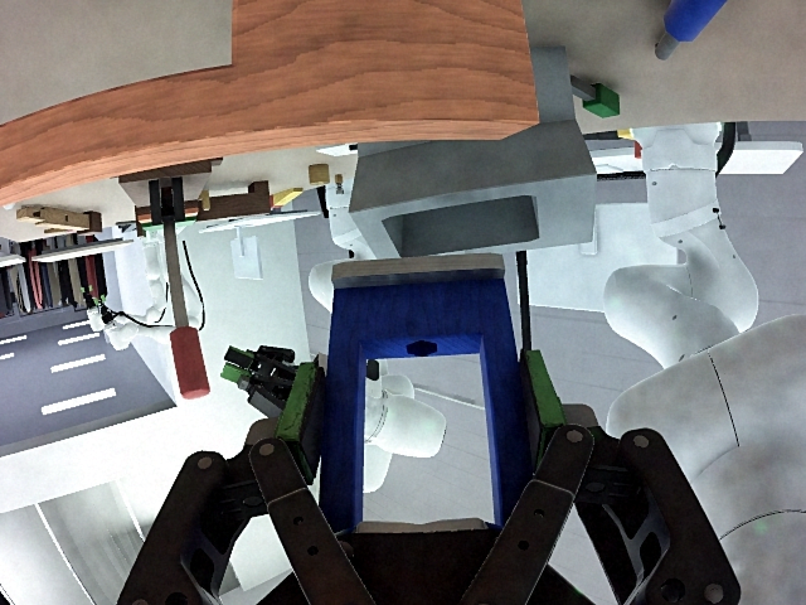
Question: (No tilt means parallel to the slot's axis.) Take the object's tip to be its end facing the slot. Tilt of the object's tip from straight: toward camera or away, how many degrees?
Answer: Away, 3°
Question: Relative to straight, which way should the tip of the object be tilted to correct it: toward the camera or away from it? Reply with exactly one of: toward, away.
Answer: toward
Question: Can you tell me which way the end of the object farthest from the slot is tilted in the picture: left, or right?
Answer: Right
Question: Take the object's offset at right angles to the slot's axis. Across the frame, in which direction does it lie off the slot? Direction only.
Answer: left
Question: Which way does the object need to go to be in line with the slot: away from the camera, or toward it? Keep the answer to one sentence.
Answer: It needs to go away from the camera.
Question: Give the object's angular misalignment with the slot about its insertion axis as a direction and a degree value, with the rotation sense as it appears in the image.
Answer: clockwise 13 deg
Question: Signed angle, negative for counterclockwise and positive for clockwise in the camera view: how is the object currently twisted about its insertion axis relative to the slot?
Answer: 13°
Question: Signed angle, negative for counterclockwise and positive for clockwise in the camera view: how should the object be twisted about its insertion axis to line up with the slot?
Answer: -13°
